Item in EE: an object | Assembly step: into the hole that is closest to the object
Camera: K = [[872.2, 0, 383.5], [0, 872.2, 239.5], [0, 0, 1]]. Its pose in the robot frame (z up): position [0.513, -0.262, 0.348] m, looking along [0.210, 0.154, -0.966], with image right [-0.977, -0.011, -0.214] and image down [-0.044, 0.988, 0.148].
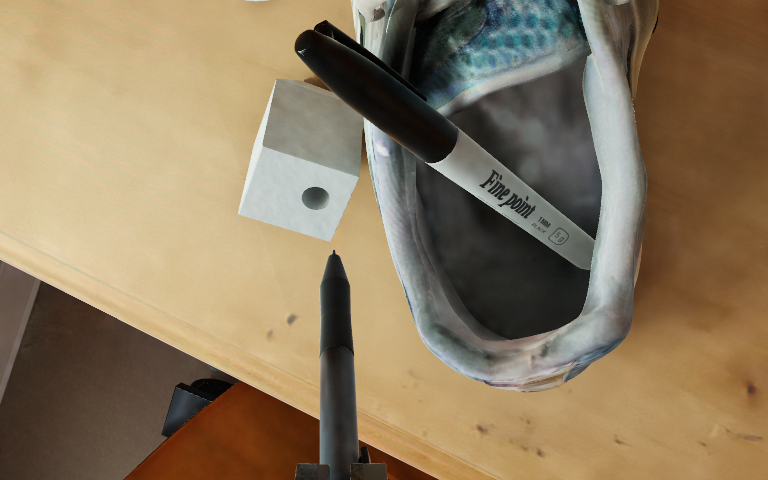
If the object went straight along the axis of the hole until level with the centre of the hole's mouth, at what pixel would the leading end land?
[336, 213]

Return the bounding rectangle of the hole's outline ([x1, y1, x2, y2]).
[301, 186, 329, 209]

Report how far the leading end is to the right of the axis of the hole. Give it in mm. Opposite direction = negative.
+7.3

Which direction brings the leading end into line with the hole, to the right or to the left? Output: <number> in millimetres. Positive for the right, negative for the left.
-7.3

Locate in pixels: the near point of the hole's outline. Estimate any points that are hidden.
[316, 186]

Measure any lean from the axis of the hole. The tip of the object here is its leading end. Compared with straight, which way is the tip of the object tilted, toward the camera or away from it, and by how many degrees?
Away from the camera, 6°

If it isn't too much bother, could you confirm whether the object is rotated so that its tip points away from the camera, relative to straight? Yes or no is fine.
Yes

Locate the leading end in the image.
[333, 250]

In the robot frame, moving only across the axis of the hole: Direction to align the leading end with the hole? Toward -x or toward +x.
+x

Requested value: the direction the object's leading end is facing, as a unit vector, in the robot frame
[0.28, -0.41, -0.87]

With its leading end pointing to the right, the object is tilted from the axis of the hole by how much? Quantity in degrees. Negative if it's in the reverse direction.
-4

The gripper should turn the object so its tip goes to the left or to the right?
So the tip goes to the right.

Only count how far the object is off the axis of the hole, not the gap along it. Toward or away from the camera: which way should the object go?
Toward the camera

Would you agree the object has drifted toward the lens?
No

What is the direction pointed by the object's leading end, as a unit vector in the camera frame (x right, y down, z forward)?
[-0.08, -0.54, 0.84]

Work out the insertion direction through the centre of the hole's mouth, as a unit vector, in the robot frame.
[0.18, -0.50, -0.85]

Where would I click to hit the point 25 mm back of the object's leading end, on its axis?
[336, 298]

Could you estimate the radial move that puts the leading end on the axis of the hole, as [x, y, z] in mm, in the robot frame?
[5.8, -5.3, 4.4]

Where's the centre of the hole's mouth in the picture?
[315, 198]

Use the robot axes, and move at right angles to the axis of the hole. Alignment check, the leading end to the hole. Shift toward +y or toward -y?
-y
